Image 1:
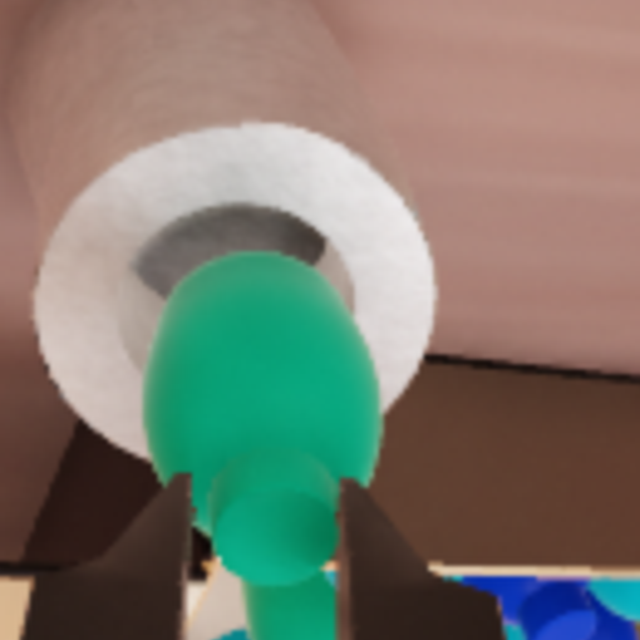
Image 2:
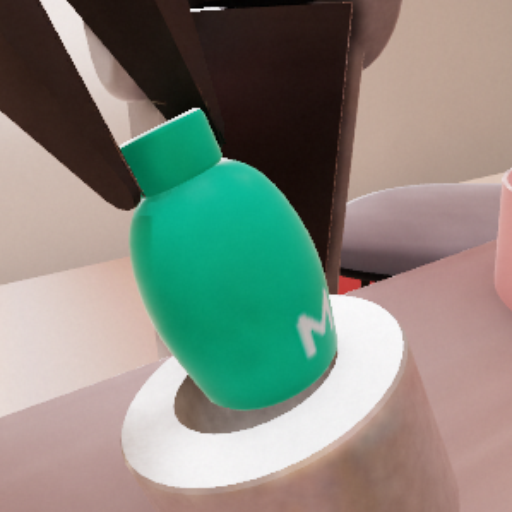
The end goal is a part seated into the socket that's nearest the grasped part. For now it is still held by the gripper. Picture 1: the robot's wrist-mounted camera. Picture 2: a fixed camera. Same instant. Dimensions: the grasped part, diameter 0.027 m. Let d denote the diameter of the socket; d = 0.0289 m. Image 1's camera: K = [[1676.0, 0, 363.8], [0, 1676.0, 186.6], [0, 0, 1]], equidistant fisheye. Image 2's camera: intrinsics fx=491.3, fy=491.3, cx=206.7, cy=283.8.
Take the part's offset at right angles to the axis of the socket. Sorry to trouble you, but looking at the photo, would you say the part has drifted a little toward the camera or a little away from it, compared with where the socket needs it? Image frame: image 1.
away
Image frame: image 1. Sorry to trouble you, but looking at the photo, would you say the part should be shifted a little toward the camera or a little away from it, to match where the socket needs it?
toward
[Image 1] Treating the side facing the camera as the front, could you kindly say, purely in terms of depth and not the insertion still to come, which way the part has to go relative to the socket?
Toward the front
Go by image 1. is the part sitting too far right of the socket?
yes
